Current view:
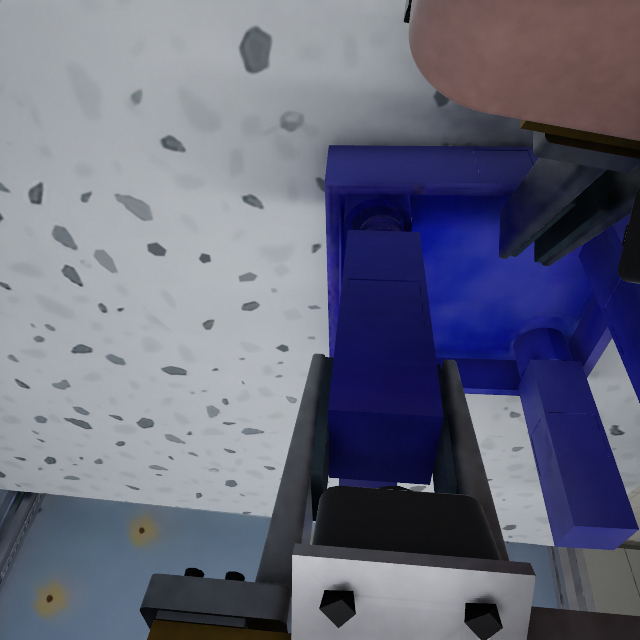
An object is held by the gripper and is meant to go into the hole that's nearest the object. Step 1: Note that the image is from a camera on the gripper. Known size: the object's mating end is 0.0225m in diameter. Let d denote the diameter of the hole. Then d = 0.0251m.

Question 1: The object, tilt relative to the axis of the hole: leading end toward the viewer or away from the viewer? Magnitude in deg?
10 degrees away
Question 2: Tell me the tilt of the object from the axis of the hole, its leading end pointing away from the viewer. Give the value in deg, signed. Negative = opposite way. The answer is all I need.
+10
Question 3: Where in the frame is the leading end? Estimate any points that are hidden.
(381, 233)
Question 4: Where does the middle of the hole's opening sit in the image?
(377, 227)
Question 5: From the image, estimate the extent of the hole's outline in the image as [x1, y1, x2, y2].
[351, 205, 404, 247]
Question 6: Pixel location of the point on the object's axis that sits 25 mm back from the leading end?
(381, 261)
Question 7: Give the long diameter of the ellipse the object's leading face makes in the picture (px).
44
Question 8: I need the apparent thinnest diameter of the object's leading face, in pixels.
39
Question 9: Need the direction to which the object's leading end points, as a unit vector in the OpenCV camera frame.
[0.09, -0.61, 0.79]
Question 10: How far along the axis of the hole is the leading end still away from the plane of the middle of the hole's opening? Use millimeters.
5 mm
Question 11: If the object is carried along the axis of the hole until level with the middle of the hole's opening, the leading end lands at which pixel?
(381, 227)
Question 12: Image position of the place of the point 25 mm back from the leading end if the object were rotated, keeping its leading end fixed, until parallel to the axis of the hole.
(382, 269)
